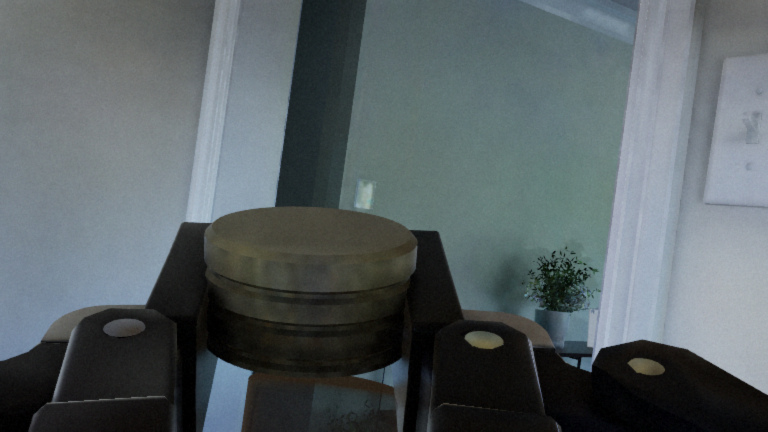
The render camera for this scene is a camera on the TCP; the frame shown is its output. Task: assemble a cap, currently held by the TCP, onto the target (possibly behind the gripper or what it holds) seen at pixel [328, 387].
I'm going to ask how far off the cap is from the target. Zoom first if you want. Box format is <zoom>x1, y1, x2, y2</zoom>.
<zoom>90, 22, 500, 432</zoom>
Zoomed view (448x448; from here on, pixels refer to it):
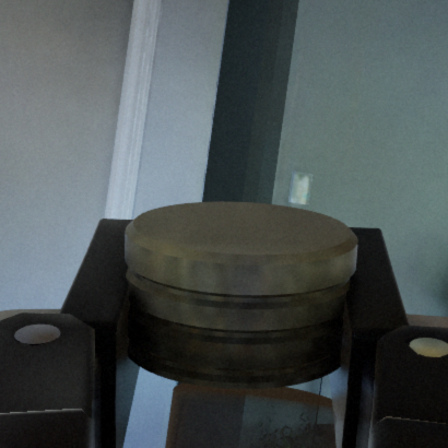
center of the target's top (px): (260, 399)
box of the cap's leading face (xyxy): [123, 307, 349, 390]
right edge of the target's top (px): (348, 409)
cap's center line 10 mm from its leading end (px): (240, 274)
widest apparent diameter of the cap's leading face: 226 px
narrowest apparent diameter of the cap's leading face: 83 px
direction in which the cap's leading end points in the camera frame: [-0.07, 0.97, 0.22]
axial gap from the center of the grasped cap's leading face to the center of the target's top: 7.8 mm
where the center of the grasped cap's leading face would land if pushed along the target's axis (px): (229, 400)

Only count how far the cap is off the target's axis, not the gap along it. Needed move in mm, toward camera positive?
-3.8 mm

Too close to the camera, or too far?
Too close.

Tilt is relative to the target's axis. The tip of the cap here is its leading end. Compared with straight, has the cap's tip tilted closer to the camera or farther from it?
Farther from the camera.

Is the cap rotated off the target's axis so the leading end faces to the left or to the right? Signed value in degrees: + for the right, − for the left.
4
